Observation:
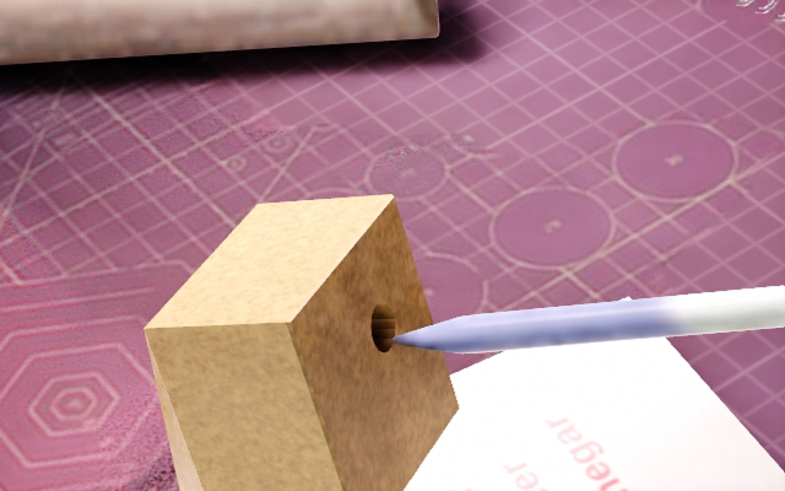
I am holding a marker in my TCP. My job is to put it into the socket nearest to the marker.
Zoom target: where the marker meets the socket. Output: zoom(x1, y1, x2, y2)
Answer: zoom(360, 240, 530, 410)
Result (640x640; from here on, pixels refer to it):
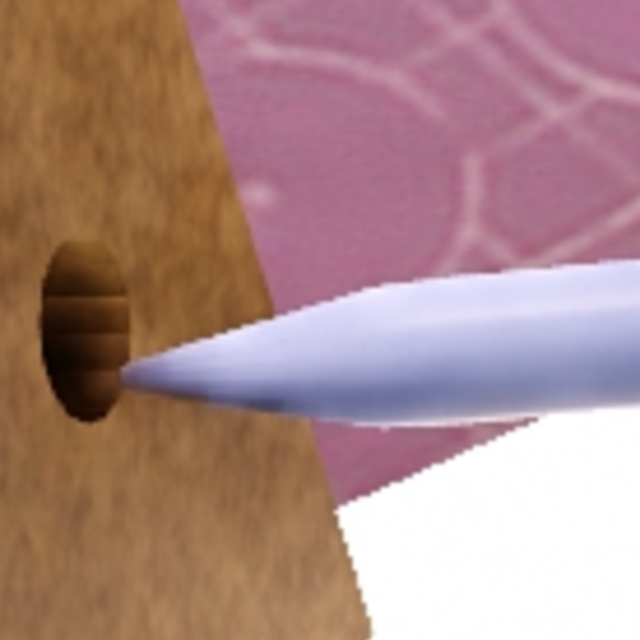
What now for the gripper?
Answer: Tilt the marker's tail end 3° down in the image, pivoting on its leading end. Move the marker 3 mm up in the image. Then push it straight in.
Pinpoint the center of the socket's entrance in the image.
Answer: (85, 327)
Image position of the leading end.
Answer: (129, 379)
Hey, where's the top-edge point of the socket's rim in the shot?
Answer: (81, 230)
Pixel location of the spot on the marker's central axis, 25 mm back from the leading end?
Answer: (581, 339)
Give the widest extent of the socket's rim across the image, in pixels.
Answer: 194 px
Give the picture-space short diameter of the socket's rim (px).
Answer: 92 px
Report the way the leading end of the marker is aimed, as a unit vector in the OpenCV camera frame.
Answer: [-0.86, 0.10, 0.50]
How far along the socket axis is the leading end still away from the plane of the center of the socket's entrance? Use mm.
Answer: 3 mm
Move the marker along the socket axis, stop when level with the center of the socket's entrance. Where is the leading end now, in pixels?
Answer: (82, 381)
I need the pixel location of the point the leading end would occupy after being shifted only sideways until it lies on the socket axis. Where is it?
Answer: (132, 325)
